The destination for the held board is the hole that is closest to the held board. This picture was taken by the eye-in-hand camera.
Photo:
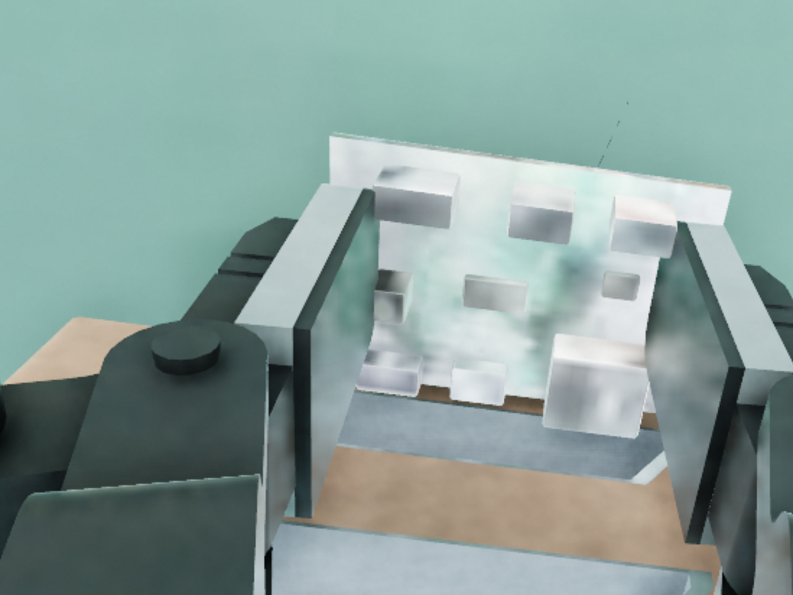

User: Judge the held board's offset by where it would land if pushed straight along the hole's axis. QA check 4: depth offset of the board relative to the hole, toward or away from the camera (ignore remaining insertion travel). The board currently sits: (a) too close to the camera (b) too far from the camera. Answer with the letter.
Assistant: b

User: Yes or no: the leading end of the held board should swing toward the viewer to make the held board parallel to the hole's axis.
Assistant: yes

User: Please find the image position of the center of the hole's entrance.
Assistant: (484, 434)

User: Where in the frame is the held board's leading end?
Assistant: (503, 406)

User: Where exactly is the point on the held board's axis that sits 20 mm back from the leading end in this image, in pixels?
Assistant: (516, 293)

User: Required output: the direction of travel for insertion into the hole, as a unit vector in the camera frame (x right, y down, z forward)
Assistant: [-0.14, 0.88, 0.45]

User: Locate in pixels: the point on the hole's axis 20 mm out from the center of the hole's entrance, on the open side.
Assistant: (498, 317)

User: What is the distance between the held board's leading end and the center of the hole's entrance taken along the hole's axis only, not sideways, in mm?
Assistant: 2.6

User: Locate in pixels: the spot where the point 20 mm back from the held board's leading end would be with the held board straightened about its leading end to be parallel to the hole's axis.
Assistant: (518, 290)

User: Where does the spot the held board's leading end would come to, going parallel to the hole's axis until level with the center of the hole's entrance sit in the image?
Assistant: (501, 420)

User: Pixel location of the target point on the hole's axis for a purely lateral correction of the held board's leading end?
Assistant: (486, 420)
